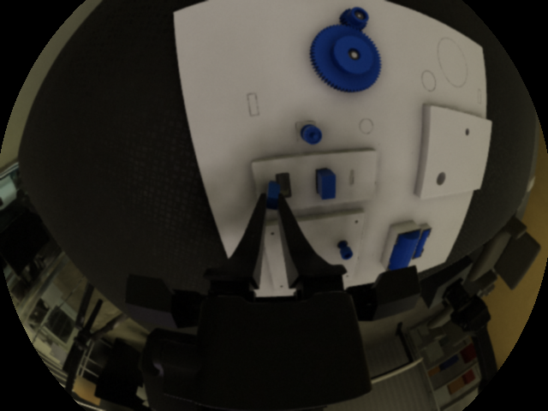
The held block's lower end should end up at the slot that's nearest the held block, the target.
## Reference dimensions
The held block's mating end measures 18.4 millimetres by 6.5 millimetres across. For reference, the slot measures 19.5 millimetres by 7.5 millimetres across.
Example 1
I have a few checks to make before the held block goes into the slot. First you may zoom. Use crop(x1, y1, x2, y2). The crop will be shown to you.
crop(230, 140, 330, 240)
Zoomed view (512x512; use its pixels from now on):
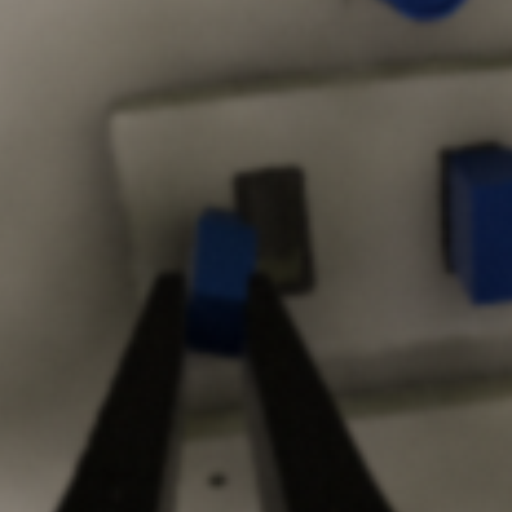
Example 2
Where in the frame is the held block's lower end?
(212, 258)
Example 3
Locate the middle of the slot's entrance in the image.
(274, 234)
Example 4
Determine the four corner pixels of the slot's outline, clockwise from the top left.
(246, 184), (290, 179), (301, 282), (259, 287)
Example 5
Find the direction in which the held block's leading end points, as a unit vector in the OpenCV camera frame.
[-0.04, -0.46, 0.89]
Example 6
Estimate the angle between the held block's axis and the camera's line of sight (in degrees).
22.8°
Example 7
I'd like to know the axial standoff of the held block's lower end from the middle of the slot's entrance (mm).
2 mm
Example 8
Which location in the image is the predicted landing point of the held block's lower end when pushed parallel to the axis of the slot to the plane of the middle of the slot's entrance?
(212, 254)
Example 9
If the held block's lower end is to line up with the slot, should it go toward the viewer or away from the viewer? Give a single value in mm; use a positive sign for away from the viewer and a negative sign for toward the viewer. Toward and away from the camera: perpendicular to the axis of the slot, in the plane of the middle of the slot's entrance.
-2
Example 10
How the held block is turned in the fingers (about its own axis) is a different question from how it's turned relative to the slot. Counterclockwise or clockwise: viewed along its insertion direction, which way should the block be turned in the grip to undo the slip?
It should be turned counterclockwise in the grip.
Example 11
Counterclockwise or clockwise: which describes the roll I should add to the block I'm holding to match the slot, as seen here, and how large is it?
Counterclockwise, 19.0°.
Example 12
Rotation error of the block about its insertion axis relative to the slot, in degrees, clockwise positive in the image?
+19.0
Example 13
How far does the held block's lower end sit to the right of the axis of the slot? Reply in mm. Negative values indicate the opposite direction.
-11
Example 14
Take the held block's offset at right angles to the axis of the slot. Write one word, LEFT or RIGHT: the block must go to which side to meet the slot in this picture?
RIGHT
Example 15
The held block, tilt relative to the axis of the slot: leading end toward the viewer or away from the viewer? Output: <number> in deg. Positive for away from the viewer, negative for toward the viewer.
1.5
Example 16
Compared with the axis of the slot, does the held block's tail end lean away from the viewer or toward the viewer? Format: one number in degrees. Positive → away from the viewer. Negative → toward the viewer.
-1.5
